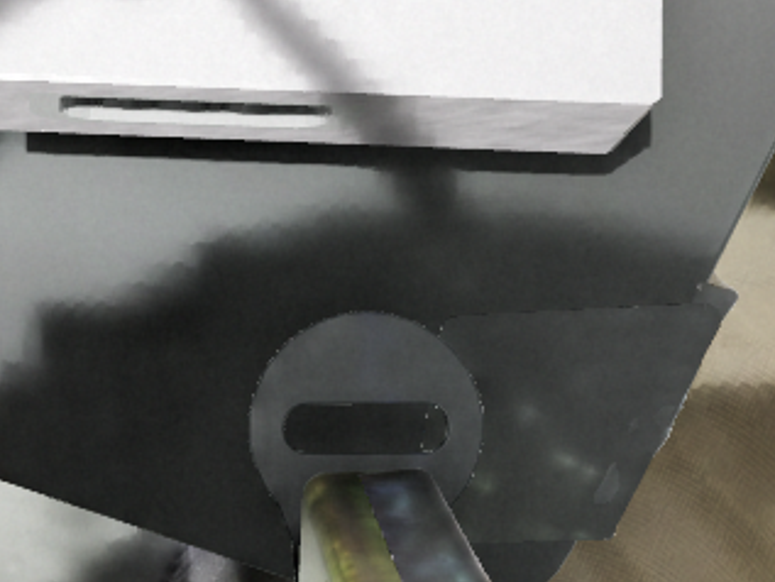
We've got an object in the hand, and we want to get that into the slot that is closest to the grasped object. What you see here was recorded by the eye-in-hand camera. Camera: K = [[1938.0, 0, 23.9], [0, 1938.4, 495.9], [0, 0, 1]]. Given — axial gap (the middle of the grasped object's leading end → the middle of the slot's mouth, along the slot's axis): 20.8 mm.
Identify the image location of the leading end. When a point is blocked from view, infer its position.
[365, 310]
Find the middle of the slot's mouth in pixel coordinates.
[194, 112]
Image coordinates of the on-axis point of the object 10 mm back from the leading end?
[365, 420]
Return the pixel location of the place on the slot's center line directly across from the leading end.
[186, 323]
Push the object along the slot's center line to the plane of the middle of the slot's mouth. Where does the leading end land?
[370, 90]
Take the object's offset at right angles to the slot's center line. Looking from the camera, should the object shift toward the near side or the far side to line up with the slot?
Far side
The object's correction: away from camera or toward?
Away from the camera.
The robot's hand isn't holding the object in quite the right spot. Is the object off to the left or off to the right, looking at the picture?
It's off to the right.
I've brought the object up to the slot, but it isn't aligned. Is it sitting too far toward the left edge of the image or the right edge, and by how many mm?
The right edge, 16.5 mm
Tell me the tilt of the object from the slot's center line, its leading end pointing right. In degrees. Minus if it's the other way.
-2
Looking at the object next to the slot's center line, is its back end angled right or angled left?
right
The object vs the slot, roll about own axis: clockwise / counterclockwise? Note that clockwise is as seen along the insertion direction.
counterclockwise
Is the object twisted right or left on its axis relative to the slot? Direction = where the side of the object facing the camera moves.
left
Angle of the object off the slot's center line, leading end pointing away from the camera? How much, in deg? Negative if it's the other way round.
-8
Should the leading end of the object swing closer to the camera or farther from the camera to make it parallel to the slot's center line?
farther
